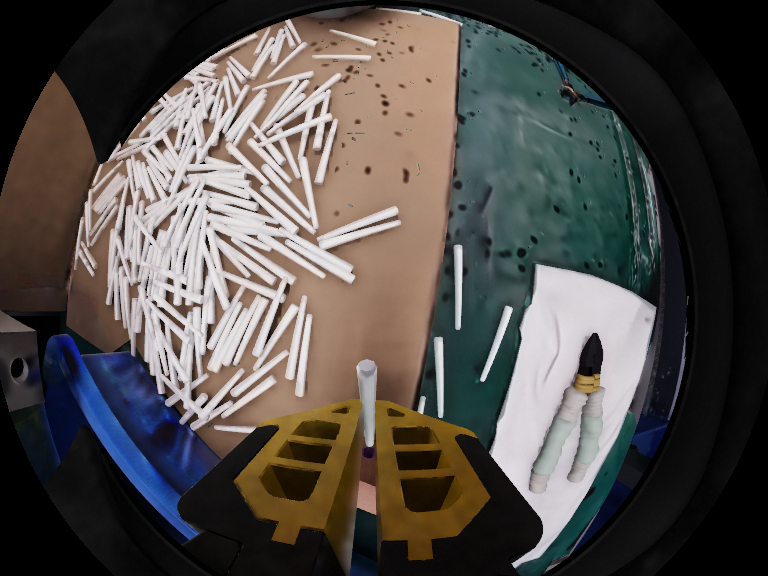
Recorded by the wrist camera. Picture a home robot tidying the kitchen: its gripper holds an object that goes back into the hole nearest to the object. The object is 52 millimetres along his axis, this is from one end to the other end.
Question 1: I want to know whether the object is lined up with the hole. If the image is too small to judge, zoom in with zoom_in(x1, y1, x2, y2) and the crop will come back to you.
zoom_in(330, 380, 430, 480)
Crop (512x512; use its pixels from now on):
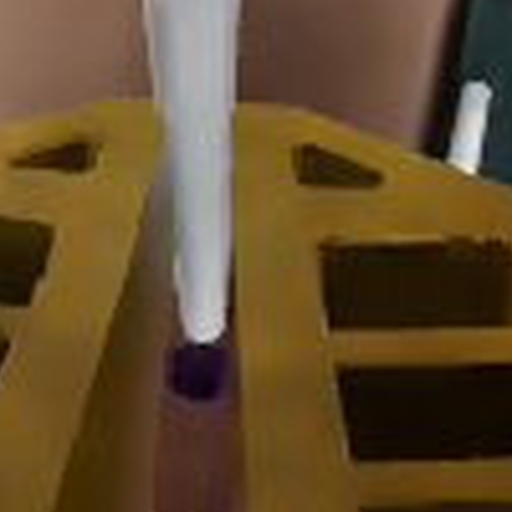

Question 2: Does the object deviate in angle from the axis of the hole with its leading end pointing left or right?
Right

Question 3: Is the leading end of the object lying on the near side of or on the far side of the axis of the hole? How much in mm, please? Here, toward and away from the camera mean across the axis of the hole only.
0.4 mm to the near side

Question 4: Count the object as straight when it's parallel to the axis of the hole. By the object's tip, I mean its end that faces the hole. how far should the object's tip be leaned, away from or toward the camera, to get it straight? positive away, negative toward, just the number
-2°

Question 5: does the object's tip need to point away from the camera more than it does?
no

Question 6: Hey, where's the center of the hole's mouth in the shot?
[200, 370]

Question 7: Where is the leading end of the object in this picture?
[204, 328]

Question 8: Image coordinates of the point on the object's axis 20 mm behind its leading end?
[199, 211]

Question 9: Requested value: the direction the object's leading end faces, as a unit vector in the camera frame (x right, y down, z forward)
[-0.02, 0.85, 0.52]

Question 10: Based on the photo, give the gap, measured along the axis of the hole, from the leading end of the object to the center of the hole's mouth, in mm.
9.3

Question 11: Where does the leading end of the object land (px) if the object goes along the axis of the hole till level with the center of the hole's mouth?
[195, 373]

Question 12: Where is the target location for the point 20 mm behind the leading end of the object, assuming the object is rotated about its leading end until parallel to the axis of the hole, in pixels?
[226, 208]
